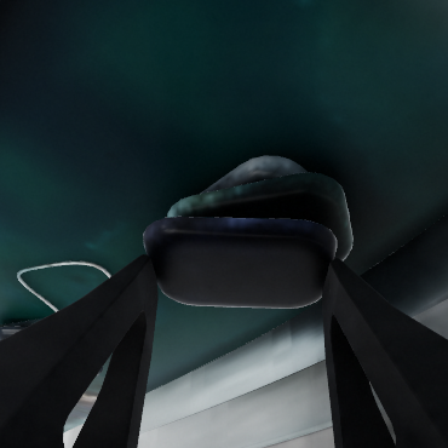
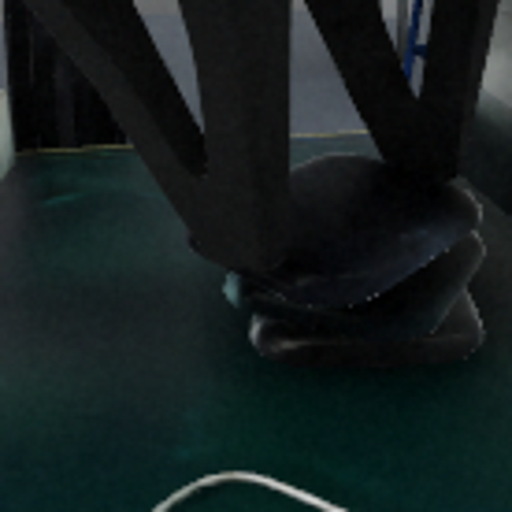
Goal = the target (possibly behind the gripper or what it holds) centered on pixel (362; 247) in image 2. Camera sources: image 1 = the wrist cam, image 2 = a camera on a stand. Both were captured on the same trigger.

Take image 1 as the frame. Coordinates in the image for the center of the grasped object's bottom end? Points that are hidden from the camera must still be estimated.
[240, 264]
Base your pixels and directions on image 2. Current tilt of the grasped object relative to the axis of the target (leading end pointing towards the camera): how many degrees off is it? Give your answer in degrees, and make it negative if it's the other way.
-4
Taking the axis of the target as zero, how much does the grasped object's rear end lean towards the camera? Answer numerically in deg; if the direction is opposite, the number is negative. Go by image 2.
4
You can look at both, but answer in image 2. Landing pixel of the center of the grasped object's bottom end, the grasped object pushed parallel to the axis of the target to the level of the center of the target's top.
[337, 257]
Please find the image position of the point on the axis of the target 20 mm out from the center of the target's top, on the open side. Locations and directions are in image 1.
[266, 312]
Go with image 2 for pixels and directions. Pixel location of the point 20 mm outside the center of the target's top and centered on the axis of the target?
[364, 139]
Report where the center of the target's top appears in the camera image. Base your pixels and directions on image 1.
[264, 245]
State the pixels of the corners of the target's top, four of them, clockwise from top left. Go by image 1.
[161, 219], [335, 183], [352, 267], [209, 292]
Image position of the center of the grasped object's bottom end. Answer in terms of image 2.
[337, 223]
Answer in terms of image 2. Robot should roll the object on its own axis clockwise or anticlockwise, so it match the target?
anticlockwise
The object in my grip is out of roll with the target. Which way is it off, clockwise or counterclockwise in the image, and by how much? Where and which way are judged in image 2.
Clockwise, by 15°.
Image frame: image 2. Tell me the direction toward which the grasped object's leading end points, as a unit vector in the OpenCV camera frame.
[-0.04, 0.92, 0.38]
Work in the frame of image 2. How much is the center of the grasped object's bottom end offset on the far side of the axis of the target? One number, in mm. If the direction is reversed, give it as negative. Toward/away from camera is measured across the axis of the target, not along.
-4.4
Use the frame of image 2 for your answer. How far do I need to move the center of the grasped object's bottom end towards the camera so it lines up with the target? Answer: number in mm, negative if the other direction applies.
-4.4
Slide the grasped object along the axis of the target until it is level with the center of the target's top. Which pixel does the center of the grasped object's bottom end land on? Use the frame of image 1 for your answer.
[240, 244]
